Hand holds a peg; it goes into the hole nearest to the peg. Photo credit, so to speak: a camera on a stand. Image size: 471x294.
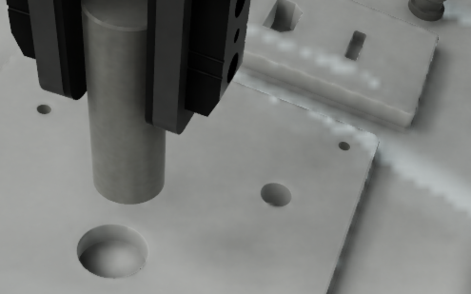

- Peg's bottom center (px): (129, 180)
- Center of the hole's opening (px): (113, 250)
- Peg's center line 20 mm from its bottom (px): (128, 117)
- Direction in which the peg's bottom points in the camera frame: [-0.23, 0.62, 0.75]
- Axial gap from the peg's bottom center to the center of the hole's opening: 25.5 mm
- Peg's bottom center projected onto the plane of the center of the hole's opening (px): (125, 245)
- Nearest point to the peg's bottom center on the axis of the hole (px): (115, 185)
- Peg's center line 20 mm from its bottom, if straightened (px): (133, 120)

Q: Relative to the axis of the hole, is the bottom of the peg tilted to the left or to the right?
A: Right

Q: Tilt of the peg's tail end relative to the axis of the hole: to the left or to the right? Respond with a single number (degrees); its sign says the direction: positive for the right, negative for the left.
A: -3

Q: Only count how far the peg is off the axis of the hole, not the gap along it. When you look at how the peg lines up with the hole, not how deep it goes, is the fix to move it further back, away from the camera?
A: No

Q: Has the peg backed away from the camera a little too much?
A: Yes

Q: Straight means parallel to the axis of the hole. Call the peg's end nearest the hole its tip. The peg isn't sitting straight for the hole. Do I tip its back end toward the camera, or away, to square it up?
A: Toward

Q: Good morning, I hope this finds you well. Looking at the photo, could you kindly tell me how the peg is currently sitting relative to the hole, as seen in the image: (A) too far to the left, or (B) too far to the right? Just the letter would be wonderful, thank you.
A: B
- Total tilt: 4°
